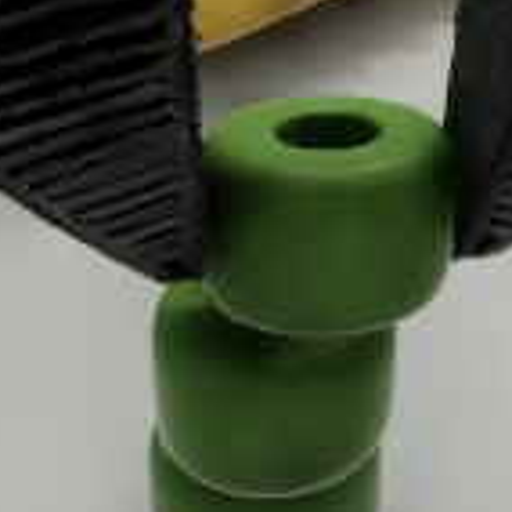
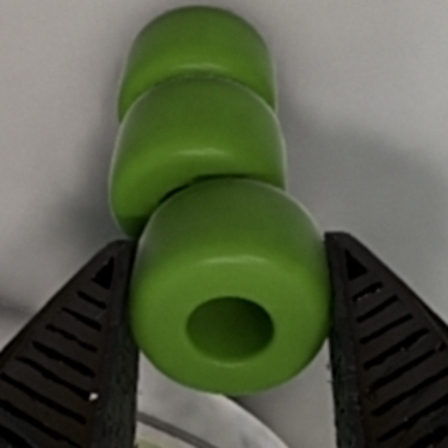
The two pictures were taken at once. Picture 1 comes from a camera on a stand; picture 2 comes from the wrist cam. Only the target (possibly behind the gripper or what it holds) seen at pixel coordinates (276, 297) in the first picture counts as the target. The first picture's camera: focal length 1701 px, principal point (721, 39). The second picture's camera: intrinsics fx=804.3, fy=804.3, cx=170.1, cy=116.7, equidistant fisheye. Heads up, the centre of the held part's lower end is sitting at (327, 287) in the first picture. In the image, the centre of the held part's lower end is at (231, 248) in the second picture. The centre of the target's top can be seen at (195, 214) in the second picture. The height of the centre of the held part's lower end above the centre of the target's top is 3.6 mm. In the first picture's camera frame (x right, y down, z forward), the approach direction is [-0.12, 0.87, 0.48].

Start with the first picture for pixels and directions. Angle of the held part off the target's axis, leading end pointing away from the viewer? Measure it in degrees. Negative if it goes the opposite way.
-12

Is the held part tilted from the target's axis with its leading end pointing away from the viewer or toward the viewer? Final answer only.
toward

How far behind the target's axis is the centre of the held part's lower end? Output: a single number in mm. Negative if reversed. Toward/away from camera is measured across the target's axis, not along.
-3.2

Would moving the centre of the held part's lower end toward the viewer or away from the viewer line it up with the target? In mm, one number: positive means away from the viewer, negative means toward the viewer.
3.2

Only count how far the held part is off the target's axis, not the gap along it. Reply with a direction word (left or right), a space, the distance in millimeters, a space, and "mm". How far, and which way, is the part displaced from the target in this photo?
right 5.8 mm

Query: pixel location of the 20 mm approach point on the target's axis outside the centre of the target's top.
(274, 151)

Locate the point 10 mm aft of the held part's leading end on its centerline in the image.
(327, 206)

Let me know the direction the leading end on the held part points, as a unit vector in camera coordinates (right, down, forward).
[-0.07, 0.95, 0.30]

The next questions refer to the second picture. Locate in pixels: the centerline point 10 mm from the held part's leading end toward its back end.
(230, 289)

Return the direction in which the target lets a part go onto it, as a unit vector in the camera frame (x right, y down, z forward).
[0.08, -0.62, 0.78]

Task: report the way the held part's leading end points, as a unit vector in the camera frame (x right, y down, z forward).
[0.08, -0.44, 0.89]

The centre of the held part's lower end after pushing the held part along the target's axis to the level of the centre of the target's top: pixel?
(232, 231)

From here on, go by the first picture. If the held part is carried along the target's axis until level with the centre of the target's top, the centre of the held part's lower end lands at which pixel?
(327, 312)
